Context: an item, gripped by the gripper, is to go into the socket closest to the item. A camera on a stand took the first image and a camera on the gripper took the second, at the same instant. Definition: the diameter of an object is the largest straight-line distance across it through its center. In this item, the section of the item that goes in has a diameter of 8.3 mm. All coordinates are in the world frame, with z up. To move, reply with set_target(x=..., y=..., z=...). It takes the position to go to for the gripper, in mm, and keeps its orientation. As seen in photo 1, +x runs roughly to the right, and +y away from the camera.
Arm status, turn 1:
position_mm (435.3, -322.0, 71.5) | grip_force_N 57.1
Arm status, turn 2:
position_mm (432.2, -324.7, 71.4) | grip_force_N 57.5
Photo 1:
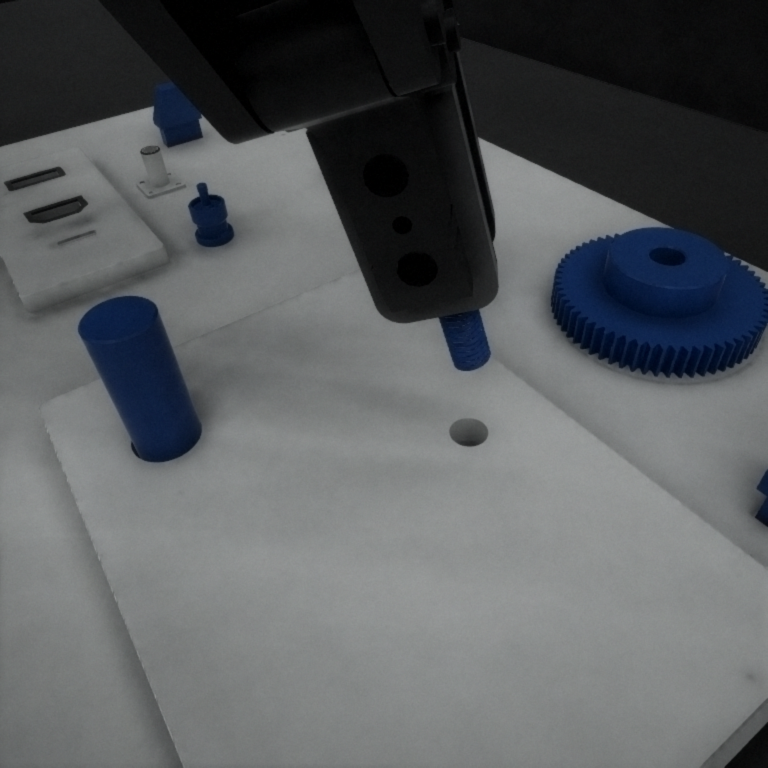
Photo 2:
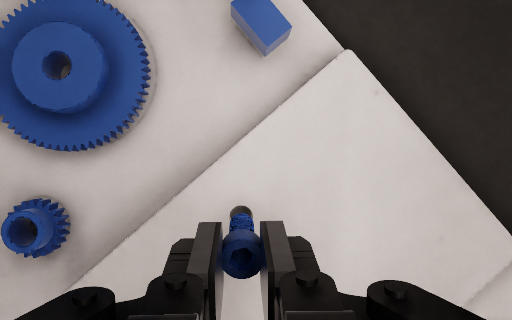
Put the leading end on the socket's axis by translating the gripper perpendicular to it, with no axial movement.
set_target(x=432.4, y=-324.7, z=71.4)

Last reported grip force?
57.5 N
